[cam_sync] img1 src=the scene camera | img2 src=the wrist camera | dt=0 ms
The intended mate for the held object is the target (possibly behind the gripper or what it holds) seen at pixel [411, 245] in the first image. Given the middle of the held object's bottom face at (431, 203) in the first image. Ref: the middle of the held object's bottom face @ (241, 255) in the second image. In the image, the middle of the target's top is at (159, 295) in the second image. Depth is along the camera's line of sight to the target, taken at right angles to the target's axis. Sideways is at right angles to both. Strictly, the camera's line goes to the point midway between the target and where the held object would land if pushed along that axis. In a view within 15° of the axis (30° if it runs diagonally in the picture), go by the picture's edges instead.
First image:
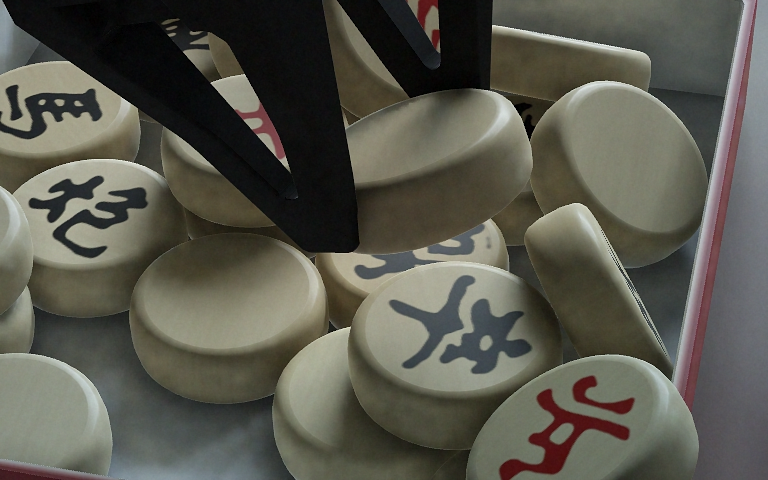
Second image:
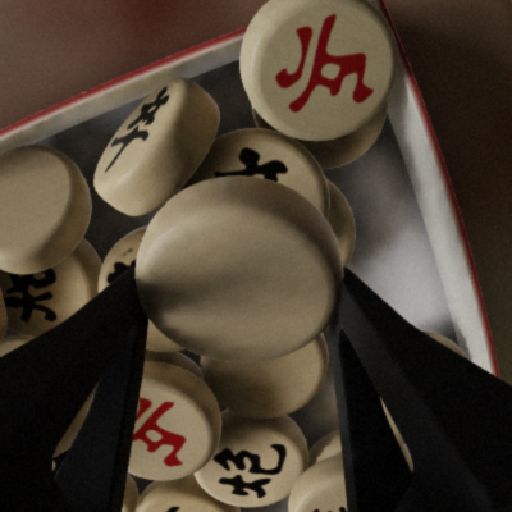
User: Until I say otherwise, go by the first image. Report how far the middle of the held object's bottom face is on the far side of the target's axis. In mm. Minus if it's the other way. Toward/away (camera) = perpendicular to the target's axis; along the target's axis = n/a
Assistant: -38
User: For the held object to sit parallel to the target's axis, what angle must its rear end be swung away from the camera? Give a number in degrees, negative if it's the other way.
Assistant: -16
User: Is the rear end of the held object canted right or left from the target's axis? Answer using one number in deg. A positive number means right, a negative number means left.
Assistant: -18
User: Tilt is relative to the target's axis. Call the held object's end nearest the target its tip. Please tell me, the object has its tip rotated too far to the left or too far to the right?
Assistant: Too far to the right.
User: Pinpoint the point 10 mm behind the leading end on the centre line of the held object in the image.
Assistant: (415, 160)
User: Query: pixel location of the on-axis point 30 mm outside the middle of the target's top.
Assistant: (408, 145)
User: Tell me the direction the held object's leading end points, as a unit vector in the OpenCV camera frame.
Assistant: [0.33, 0.85, 0.40]
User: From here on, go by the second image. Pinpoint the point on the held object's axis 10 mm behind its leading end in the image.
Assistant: (238, 282)
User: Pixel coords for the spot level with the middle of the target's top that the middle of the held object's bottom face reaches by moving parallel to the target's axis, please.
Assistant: (244, 223)
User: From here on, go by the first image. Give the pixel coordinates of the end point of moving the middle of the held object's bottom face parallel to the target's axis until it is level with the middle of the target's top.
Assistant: (434, 358)
